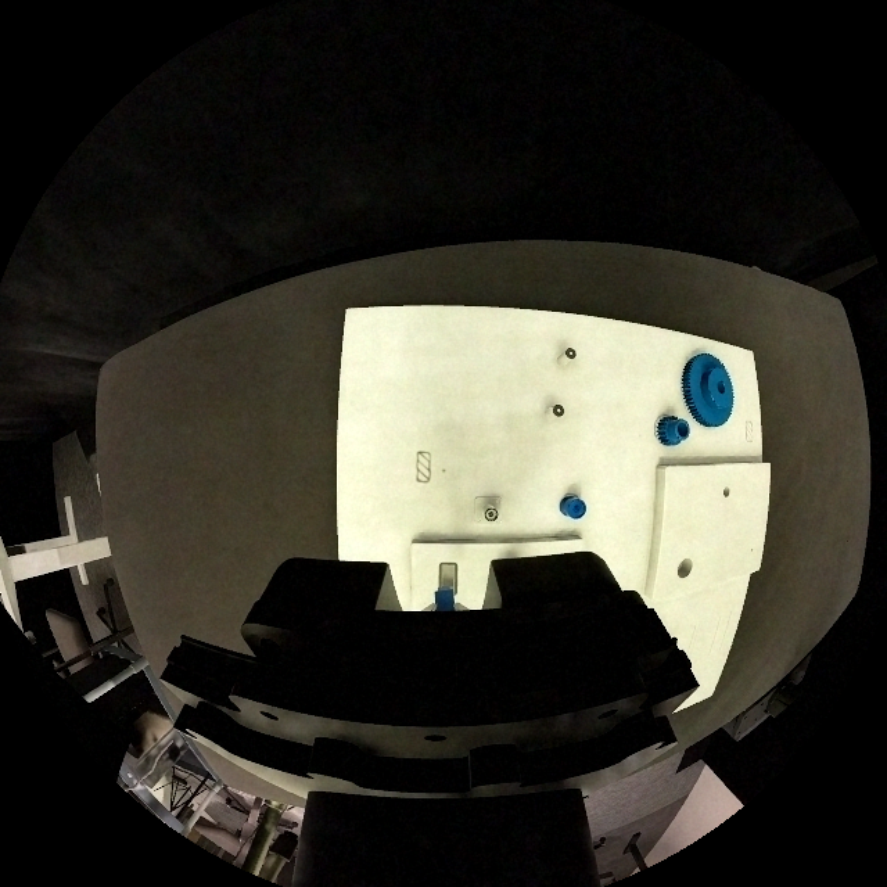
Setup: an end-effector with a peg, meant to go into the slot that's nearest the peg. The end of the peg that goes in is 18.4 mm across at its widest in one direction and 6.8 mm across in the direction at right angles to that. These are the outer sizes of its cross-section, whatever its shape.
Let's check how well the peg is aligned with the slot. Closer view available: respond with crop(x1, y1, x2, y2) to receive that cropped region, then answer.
crop(360, 530, 500, 670)
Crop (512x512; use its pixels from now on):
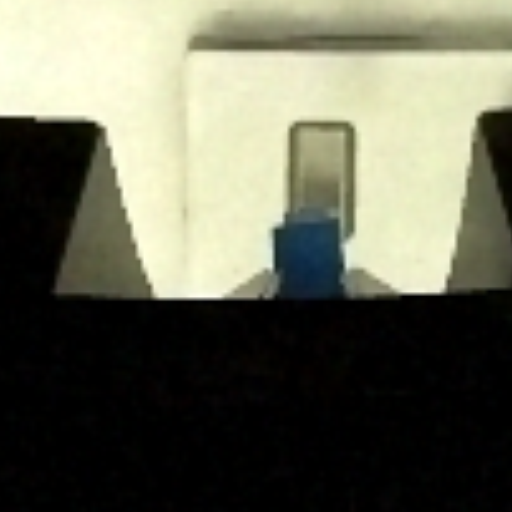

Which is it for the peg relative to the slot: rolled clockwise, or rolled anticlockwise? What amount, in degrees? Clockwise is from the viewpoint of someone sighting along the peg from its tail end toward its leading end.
8° anticlockwise

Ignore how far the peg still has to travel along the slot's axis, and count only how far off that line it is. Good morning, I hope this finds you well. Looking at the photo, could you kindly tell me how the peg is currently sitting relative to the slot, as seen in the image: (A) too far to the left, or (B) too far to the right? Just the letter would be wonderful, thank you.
A

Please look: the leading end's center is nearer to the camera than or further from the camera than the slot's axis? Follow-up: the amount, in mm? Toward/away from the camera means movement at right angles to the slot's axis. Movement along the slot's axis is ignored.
0.2 mm nearer

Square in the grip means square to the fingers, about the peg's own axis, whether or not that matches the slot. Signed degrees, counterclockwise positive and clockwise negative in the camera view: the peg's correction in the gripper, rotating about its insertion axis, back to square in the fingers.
-6°

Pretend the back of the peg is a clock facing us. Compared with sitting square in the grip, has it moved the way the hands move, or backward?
It has moved backward, 6°.

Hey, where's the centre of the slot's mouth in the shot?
(321, 182)

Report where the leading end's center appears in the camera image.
(312, 263)

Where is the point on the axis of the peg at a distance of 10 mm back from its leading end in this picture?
(314, 289)

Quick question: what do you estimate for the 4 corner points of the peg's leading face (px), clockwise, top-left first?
(282, 211), (327, 206), (342, 314), (298, 319)

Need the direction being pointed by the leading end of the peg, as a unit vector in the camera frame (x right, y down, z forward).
[-0.01, 0.10, 0.99]

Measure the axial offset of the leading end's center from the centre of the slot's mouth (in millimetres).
34.5

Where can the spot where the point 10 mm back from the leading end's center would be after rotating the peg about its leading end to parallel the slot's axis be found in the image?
(313, 292)

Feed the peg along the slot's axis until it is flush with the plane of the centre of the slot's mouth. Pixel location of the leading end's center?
(311, 182)

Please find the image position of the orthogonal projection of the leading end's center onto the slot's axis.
(324, 264)
